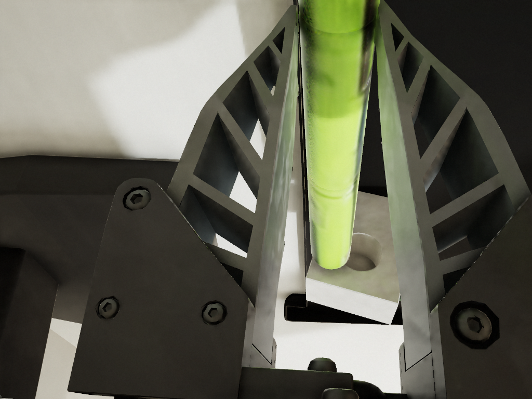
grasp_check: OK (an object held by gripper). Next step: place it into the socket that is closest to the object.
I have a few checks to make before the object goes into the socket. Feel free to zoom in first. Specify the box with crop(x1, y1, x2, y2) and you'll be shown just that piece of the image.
crop(250, 120, 430, 300)
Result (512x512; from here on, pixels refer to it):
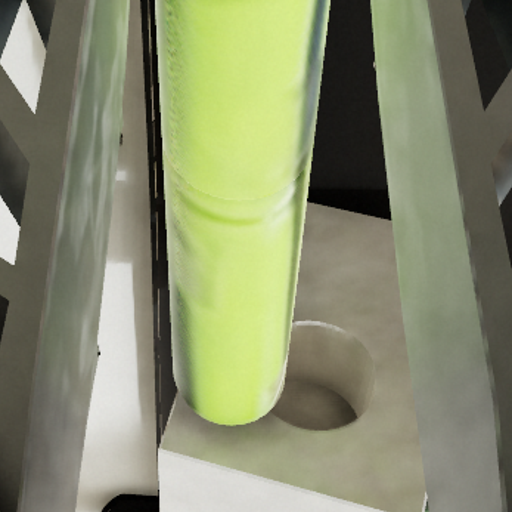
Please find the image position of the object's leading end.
(230,377)
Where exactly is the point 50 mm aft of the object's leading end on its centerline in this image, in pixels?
(236,224)
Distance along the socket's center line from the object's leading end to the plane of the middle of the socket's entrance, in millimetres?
3.2 mm
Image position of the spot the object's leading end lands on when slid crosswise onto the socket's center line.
(314,365)
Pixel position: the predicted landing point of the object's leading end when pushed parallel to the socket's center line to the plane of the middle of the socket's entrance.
(229,386)
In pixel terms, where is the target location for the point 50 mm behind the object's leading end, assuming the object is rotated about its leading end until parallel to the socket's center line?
(240,209)
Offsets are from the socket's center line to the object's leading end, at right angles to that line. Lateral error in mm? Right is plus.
-14.0 mm
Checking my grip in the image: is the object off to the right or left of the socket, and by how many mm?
Left, 14.0 mm
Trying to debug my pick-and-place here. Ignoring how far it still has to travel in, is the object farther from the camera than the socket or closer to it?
Closer
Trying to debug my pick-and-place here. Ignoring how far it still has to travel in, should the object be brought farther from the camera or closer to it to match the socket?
Farther
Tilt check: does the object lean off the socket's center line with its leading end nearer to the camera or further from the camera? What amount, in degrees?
Further, 3 degrees
